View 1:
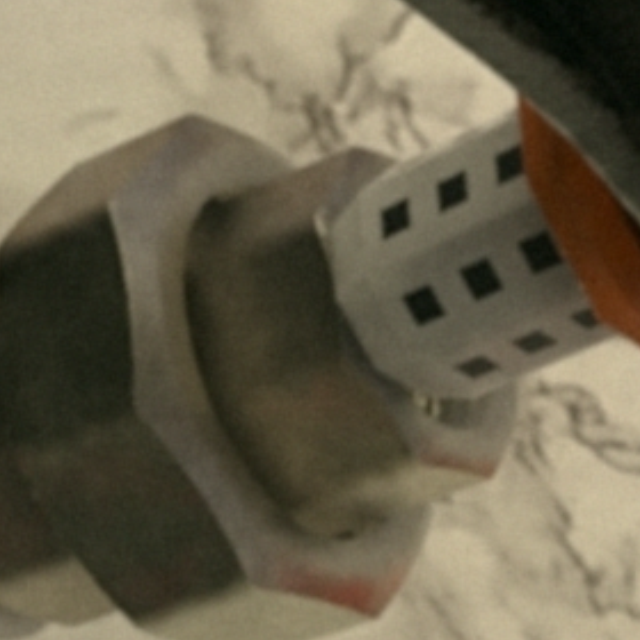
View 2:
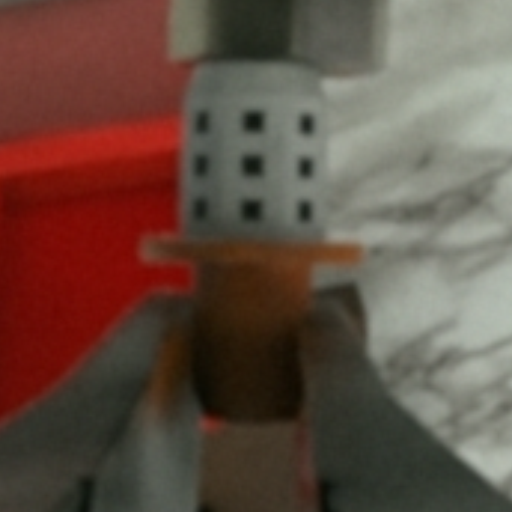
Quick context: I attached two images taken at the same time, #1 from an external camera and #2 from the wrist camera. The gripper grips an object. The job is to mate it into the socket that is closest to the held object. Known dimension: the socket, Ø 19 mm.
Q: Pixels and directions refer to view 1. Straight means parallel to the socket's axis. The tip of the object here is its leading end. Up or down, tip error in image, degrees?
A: Down 2.7°

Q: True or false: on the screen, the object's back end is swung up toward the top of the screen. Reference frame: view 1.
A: True

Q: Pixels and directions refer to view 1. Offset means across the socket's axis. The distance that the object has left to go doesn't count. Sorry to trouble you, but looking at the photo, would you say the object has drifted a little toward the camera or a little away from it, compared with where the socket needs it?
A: toward

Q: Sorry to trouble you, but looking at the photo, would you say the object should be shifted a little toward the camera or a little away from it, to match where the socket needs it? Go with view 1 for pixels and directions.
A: away

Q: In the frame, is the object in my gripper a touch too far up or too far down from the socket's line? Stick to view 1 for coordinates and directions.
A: up

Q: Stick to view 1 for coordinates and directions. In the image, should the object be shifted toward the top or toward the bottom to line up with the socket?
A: Toward the bottom

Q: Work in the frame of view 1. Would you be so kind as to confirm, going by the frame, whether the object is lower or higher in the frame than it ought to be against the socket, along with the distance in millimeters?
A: Higher, 1.9 mm

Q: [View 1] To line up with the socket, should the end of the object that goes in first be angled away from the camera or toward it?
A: toward
